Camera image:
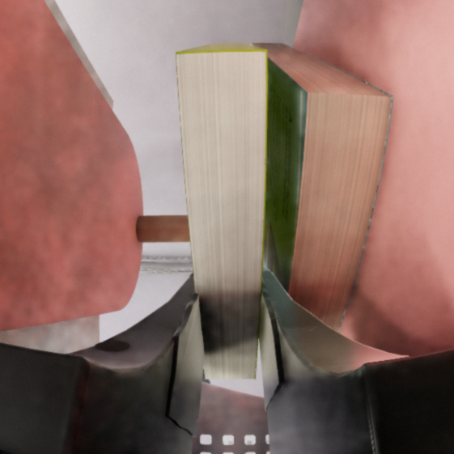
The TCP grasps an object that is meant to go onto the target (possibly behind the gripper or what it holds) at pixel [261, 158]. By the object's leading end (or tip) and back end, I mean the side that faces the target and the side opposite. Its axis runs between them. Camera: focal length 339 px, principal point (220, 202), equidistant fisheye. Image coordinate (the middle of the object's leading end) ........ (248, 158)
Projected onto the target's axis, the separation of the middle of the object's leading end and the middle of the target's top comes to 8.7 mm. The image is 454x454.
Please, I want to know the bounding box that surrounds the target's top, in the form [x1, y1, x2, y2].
[249, 42, 304, 369]

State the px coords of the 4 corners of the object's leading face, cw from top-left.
(240, 42), (267, 49), (255, 379), (242, 187)

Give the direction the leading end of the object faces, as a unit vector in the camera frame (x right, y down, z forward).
[1.00, -0.02, -0.04]

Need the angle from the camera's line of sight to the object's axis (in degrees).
87°

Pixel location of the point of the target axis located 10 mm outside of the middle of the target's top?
(245, 158)

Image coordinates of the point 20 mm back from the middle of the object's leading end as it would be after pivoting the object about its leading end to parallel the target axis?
(213, 159)

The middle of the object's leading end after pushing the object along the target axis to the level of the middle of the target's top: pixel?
(263, 158)

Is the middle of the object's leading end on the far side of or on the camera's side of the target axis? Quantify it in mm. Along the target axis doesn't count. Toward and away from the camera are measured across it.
Unclear from this view: somewhere between 25 mm to the camera's side and 1 mm to the far side. A closer look or another angle would help.

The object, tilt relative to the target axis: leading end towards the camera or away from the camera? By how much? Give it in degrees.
Towards, 1°

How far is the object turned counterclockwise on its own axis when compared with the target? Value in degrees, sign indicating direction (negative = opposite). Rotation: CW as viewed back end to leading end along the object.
3

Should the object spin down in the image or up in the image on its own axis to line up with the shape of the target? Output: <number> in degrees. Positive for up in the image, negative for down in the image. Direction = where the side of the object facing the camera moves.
-3

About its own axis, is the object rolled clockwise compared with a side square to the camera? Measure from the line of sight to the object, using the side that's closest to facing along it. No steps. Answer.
Yes
